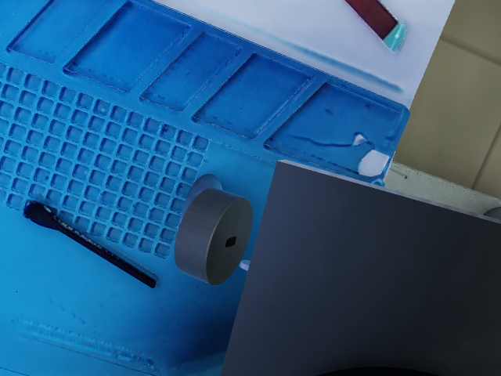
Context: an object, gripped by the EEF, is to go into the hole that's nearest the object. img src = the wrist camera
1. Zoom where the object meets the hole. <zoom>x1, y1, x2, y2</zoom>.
<zoom>190, 210, 290, 310</zoom>
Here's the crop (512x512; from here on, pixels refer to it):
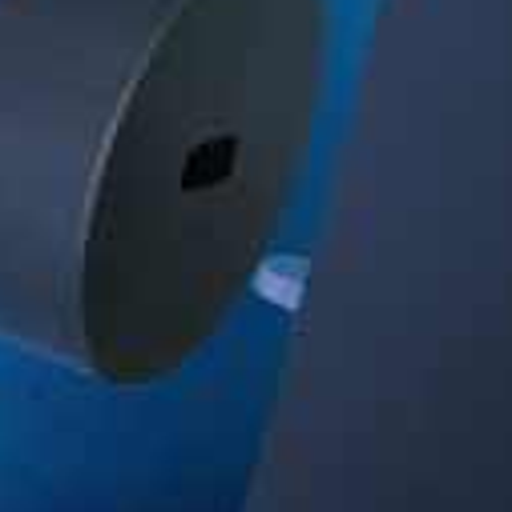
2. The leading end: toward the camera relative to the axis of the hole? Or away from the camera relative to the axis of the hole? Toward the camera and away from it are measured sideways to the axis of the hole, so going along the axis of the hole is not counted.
toward
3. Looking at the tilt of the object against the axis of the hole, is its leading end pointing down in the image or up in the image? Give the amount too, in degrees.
down, 1°
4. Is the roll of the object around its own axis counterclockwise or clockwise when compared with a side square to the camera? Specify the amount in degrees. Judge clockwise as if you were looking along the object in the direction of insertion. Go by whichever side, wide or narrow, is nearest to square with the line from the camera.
counterclockwise, 18°
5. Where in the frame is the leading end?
(264, 270)
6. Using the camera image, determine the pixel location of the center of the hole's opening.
(209, 163)
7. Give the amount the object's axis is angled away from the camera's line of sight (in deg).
70°
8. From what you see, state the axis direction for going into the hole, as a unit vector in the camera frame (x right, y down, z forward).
[-0.88, -0.29, 0.39]
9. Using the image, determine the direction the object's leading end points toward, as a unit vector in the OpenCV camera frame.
[-0.89, -0.28, 0.37]
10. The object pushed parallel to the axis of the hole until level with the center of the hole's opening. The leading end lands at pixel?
(142, 221)
